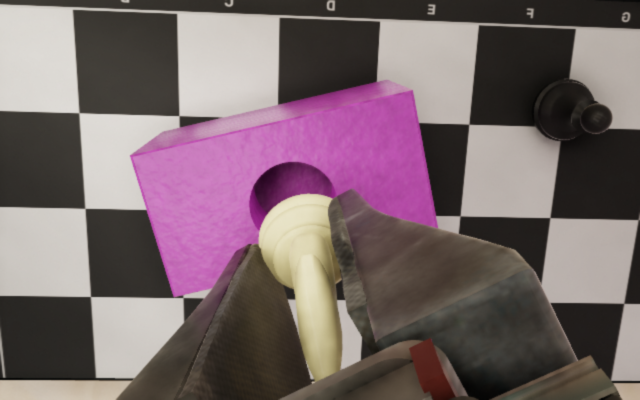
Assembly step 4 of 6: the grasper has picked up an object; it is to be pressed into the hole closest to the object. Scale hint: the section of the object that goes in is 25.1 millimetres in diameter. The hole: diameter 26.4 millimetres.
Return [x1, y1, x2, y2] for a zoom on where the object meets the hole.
[180, 120, 460, 400]
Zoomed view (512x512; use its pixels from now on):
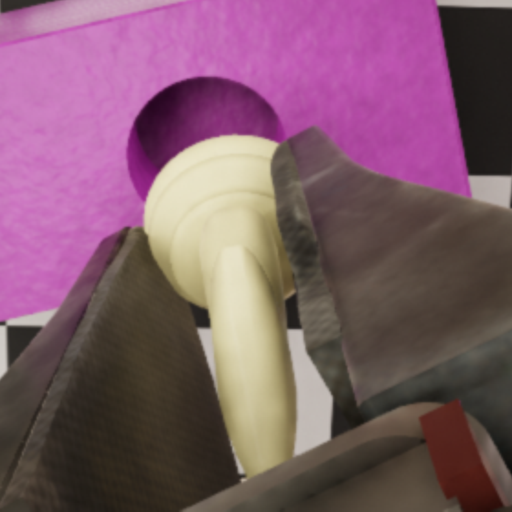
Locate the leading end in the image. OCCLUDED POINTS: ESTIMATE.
(235,215)
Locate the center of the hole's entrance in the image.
(207,155)
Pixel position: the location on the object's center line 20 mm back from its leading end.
(244,293)
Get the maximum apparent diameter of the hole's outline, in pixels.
162
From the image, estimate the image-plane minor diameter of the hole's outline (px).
155
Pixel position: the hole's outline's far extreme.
(212,231)
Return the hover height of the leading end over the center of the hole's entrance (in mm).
29.9
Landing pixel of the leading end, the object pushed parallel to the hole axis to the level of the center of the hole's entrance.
(229,158)
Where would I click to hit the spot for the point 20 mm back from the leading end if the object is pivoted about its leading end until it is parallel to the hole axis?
(240,267)
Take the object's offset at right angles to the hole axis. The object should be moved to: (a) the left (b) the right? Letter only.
a
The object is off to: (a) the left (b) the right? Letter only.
b
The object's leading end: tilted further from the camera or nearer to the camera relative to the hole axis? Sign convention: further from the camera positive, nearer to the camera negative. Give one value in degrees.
-10
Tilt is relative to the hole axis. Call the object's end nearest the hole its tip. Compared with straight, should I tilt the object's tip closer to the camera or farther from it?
Farther from the camera.
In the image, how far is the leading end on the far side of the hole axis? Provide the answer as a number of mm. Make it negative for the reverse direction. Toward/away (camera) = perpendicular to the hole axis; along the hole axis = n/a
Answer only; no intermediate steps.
+0.8
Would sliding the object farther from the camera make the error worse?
Yes
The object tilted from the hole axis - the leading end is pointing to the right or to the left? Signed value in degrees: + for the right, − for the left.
-1
